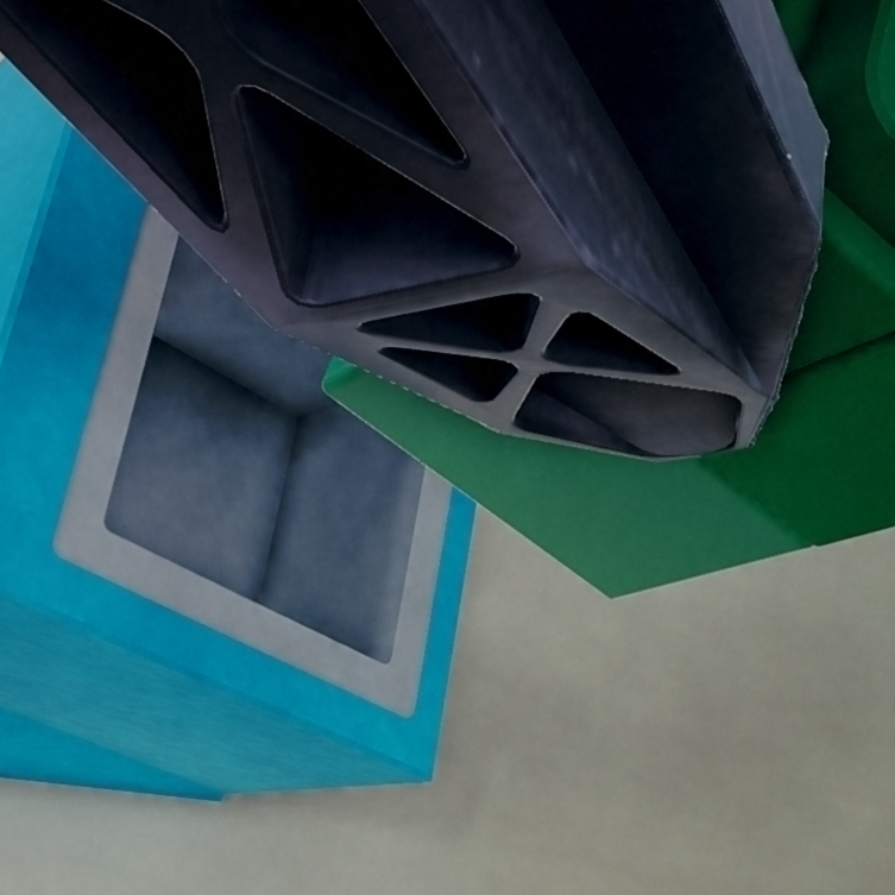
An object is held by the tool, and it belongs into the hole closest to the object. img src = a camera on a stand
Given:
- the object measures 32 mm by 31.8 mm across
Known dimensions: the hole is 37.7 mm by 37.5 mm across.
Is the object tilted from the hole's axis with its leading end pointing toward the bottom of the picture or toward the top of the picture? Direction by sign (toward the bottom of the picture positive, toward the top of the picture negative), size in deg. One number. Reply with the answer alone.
5
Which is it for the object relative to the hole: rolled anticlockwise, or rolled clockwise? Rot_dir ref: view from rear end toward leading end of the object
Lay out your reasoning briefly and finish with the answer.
Across its leading end, its midline runs from (383, 235) to (658, 450)
Matched to the hole, that would run from (373, 265) to (664, 421)
So it's rolled about 11° clockwise
Answer: clockwise
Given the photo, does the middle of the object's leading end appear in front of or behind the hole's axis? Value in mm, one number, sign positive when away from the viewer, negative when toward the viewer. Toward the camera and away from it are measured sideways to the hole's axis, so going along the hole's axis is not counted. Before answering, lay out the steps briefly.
Leading end at (526, 347), hole at (290, 435)
Gap along the axis ≈ 33.4 mm
Pushed straight in, it lands at (272, 442)
Its miss has a component of 19.2 px toward the viewer
Scale that way ≈ 7.18 px/mm
Offset = 19.2 / 7.18 = 2.7 mm
Answer: -2.7
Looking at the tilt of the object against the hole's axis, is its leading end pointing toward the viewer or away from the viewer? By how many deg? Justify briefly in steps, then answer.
If it were straight, the object would be seen about 53° from end-on
It's seen about 48° from end-on
Its rear end leans 53 - 48 = 5° toward the viewer, so its leading end points away from the viewer
Answer: away, 5 deg
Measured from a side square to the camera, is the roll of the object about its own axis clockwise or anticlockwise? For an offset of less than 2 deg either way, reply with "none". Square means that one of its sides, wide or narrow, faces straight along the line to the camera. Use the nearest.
anticlockwise
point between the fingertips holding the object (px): (743, 241)
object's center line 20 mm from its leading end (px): (721, 248)
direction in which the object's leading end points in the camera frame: [-0.45, 0.22, 0.86]
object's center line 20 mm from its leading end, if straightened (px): (743, 265)
